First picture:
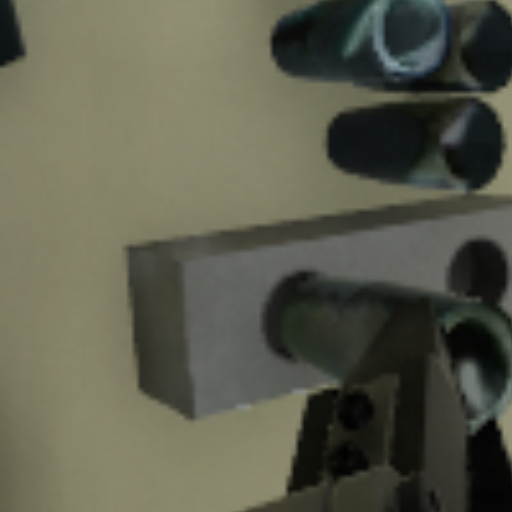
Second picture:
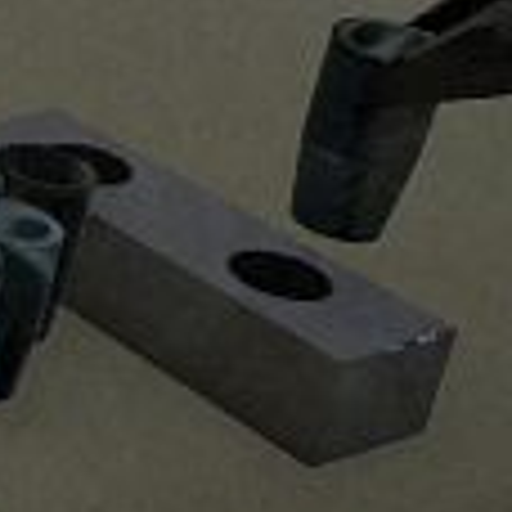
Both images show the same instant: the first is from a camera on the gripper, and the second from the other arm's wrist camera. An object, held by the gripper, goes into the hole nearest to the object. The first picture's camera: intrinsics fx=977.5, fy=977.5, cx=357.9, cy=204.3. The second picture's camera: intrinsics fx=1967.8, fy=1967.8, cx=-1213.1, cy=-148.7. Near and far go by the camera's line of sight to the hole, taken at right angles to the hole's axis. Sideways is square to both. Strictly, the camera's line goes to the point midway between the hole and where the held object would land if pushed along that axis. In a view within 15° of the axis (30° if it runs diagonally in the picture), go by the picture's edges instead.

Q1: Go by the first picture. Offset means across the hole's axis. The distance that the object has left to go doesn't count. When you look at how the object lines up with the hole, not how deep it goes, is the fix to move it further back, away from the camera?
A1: Yes
